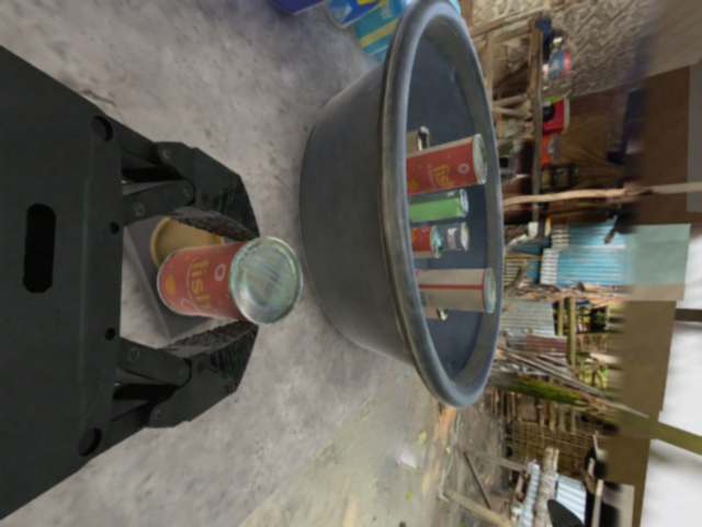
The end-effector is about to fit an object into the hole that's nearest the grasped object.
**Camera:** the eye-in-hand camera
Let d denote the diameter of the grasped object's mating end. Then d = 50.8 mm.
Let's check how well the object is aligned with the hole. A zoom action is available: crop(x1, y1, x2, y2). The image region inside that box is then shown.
crop(60, 190, 300, 430)
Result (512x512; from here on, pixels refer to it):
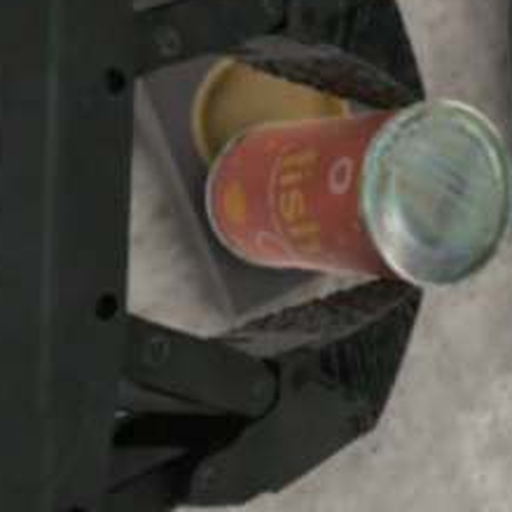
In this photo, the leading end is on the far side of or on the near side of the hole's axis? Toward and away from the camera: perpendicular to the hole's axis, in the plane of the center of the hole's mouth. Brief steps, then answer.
Leading end at (285, 193), hole at (279, 123)
Gap along the axis ≈ 8.3 mm
Pushed straight in, it lands at (273, 193)
Its miss has a component of 11.1 px to the near side
Scale that way ≈ 2.8 px/mm
Offset = 11.1 / 2.8 = 4.0 mm
Answer: near side
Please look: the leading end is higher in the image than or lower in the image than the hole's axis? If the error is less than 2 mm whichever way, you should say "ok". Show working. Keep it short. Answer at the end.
Leading end at (285, 193), hole at (279, 123)
Gap along the axis ≈ 8.3 mm
Pushed straight in, it lands at (273, 193)
Its miss has a component of 69.3 px toward the bottom of the picture
Scale that way ≈ 2.77 px/mm
Offset = 69.3 / 2.77 = 25.0 mm
Answer: lower
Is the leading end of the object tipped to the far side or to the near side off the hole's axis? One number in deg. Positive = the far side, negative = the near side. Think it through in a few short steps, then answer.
If it were straight, the object would be seen about 27° from end-on
It's seen about 27° from end-on
Its back end leans 27 - 27 = 0°
Answer: 0
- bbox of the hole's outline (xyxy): [201, 52, 345, 194]
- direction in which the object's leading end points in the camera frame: [-0.81, 0.04, 0.58]
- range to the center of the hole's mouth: 26.3 cm
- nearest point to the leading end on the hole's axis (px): (291, 122)
